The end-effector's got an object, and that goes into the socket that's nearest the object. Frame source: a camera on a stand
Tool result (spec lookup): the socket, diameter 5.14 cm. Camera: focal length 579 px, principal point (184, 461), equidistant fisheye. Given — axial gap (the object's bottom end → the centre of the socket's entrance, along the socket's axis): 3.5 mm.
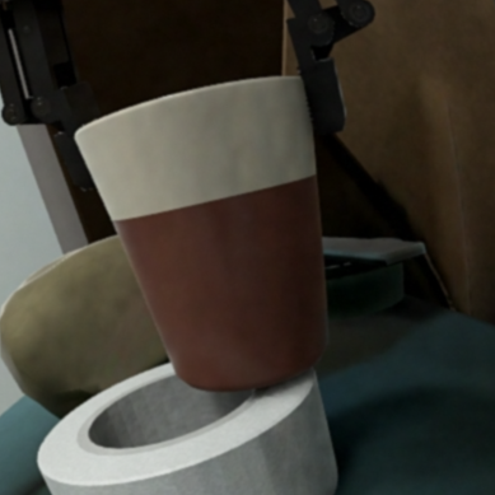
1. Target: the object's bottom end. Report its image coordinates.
(252, 360)
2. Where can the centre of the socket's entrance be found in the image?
(171, 403)
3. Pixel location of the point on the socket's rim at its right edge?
(256, 376)
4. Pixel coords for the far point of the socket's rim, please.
(168, 376)
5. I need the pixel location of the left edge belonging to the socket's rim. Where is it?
(88, 430)
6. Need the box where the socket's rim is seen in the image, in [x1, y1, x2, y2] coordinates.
[88, 366, 257, 448]
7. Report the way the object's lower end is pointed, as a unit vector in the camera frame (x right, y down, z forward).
[0.25, 0.84, 0.48]
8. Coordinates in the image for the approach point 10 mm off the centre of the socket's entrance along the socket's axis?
(160, 371)
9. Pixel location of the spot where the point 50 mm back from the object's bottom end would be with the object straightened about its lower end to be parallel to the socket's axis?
(201, 195)
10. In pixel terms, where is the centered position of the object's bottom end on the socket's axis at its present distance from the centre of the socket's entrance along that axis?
(167, 392)
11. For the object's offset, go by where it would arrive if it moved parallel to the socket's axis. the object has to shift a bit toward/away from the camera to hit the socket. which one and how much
toward, 4.3 mm
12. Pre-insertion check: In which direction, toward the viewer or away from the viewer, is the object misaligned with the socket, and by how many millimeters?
Away from the viewer, 4.3 mm
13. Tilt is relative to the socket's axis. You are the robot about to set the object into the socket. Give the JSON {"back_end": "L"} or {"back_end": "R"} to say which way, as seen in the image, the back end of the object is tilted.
{"back_end": "R"}
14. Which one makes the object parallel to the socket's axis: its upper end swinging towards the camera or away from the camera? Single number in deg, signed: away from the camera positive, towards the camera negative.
3
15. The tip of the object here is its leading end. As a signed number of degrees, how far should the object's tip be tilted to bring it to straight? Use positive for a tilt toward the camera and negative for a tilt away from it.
+3°
